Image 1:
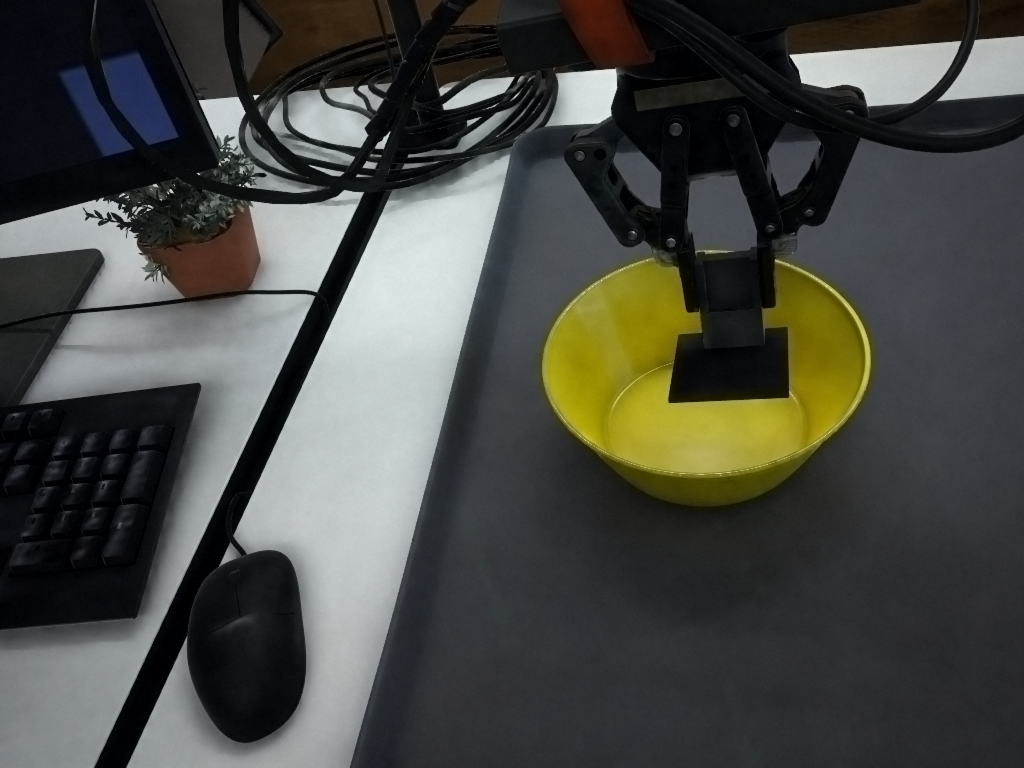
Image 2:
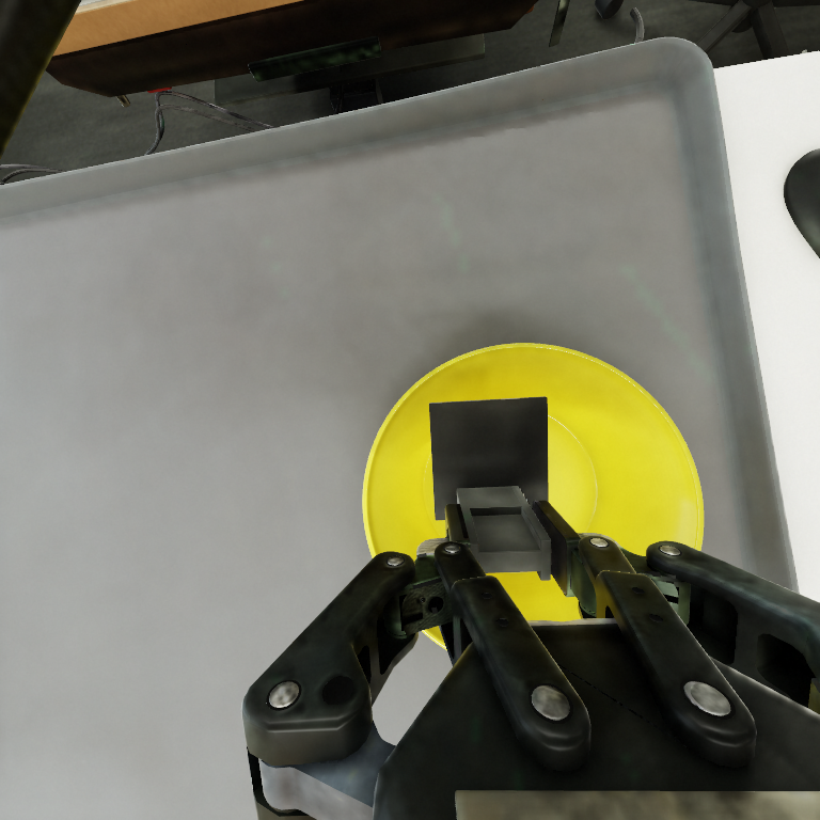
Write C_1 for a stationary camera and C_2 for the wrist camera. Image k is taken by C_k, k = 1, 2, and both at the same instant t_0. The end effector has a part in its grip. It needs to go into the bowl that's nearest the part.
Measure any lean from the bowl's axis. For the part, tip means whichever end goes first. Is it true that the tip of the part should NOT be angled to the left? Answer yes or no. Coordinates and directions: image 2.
yes

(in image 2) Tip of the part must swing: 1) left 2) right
2

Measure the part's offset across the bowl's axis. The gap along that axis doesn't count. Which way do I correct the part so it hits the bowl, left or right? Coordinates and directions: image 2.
right

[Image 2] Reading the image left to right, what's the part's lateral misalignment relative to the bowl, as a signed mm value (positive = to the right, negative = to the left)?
-19 mm

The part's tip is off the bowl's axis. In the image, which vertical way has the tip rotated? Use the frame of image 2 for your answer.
Up

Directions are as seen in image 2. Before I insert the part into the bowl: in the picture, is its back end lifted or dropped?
Dropped

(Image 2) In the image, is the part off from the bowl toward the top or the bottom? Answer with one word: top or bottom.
top

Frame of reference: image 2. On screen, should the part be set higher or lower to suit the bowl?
lower
